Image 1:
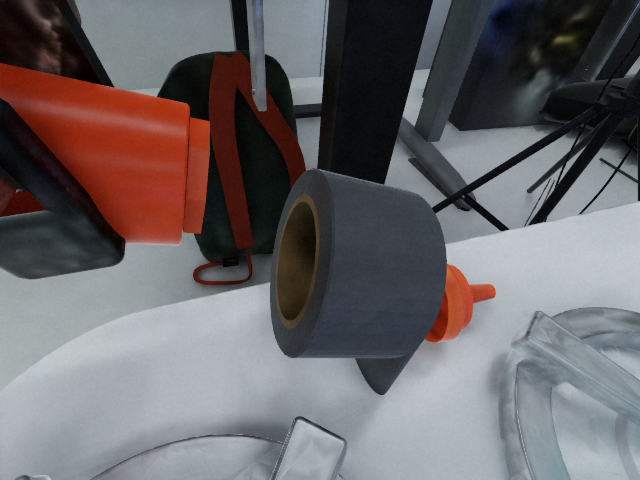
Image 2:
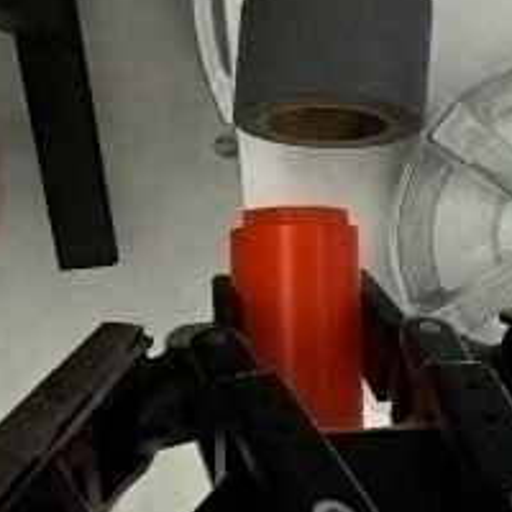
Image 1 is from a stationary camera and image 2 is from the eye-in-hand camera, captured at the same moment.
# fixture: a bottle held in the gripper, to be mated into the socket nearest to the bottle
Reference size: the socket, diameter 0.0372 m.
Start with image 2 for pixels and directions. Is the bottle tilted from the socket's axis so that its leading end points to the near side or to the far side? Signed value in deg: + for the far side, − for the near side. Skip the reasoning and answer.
-1.3

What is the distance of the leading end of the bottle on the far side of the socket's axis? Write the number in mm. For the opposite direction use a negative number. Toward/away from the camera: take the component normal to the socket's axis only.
-17.9

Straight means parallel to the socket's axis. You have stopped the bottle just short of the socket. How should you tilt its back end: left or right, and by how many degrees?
Left, 4.5°

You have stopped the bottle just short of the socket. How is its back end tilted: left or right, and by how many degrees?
Right, 4.5°

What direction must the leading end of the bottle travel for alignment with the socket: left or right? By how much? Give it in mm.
7.5 mm right
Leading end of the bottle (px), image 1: (203, 179)
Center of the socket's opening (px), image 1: (293, 259)
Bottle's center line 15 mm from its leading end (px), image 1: (138, 170)
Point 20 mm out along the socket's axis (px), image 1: (228, 251)
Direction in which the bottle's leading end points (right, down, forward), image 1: [0.91, 0.07, 0.41]
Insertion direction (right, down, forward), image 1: [0.92, 0.14, 0.37]
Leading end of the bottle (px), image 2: (293, 212)
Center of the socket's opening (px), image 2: (325, 126)
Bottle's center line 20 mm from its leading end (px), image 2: (293, 284)
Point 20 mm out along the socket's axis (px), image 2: (321, 190)
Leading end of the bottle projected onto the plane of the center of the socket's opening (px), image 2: (301, 107)
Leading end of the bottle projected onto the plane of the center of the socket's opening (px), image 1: (308, 200)

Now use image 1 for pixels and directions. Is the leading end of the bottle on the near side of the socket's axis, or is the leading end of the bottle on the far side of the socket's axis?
Near side
